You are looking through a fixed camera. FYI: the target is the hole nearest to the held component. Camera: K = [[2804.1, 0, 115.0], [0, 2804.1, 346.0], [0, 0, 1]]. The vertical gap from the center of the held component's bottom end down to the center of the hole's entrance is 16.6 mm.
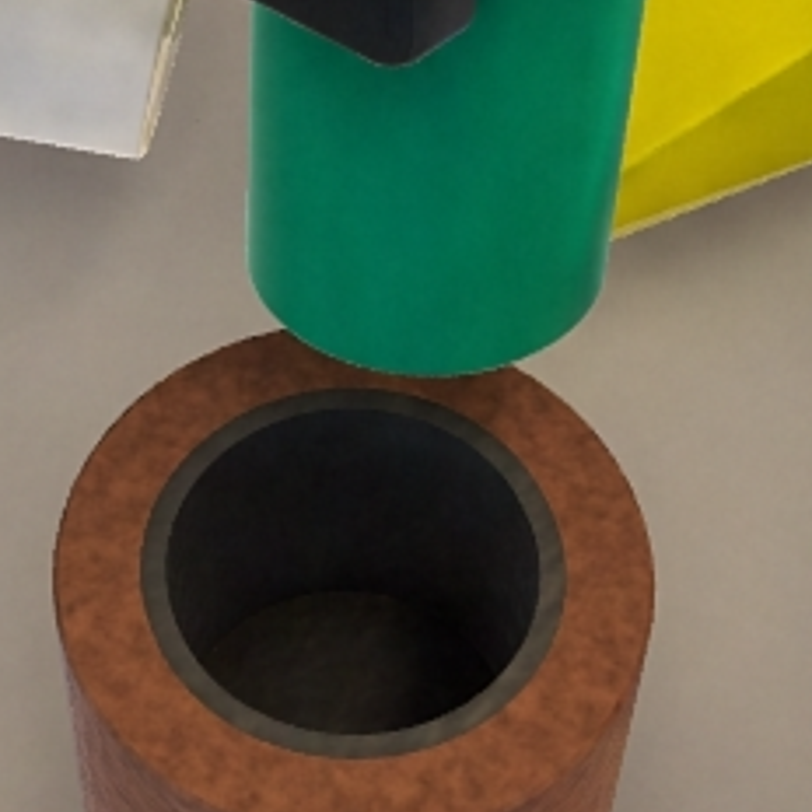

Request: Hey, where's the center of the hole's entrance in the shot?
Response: (351, 565)

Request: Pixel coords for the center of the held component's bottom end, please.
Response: (424, 262)

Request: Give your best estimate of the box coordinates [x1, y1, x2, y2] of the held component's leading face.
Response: [245, 153, 605, 382]

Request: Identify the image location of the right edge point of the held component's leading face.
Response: (607, 273)

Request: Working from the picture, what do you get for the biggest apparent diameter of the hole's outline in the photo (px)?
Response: 374 px

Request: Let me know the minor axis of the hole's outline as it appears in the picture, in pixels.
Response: 325 px

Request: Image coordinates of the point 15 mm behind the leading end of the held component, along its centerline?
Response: (435, 112)

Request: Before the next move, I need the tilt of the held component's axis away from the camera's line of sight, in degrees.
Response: 50 deg

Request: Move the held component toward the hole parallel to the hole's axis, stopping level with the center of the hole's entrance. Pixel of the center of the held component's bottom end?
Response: (416, 377)

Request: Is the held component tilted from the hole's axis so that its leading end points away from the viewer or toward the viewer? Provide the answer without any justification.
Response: toward

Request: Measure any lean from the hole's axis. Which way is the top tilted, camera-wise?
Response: Away from the camera.

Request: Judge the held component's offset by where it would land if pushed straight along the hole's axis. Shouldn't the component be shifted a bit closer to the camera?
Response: Yes

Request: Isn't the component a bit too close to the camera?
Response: No
